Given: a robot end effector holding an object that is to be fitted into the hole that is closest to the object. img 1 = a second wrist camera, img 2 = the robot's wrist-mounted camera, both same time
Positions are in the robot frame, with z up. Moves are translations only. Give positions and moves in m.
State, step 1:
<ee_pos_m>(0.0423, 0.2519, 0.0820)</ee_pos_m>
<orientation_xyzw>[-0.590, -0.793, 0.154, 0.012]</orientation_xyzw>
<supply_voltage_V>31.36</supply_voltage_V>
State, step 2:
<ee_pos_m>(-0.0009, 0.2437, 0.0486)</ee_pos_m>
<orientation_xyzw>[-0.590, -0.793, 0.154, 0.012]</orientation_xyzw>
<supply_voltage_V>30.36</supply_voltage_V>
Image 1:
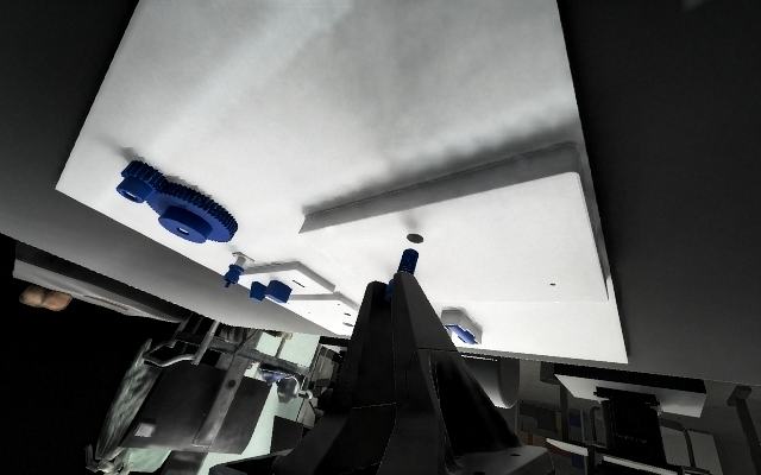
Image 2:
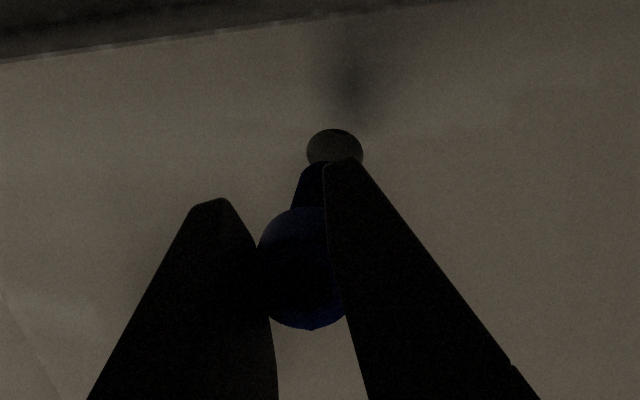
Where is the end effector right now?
(-0.0009, 0.2437, 0.0486)
